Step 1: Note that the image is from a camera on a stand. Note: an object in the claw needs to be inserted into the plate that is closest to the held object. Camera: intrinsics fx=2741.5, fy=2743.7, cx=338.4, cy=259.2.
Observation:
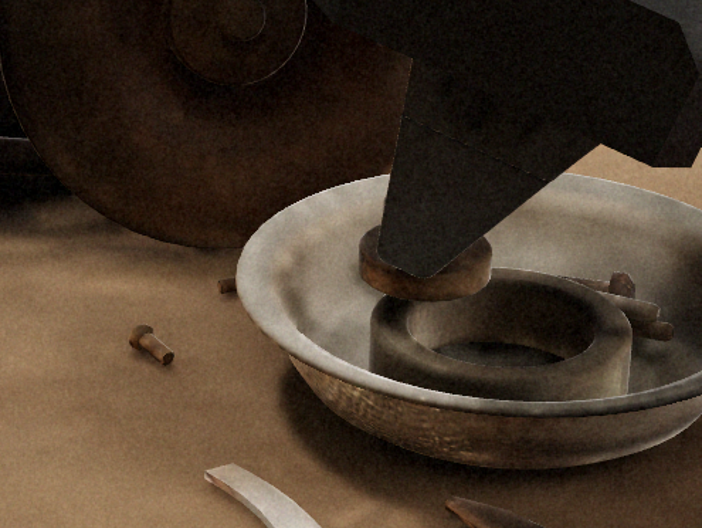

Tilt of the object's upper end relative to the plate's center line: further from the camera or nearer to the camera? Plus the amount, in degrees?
0 degrees

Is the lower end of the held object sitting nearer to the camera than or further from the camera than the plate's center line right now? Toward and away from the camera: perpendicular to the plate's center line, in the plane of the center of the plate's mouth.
Nearer

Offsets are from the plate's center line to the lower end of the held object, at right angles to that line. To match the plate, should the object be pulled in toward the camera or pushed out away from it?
Pushed out
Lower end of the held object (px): (424, 273)
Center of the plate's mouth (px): (513, 276)
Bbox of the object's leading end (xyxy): [357, 244, 490, 303]
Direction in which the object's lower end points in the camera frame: [-0.04, 0.90, 0.43]
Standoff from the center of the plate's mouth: 1.2 mm
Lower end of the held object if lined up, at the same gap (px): (513, 270)
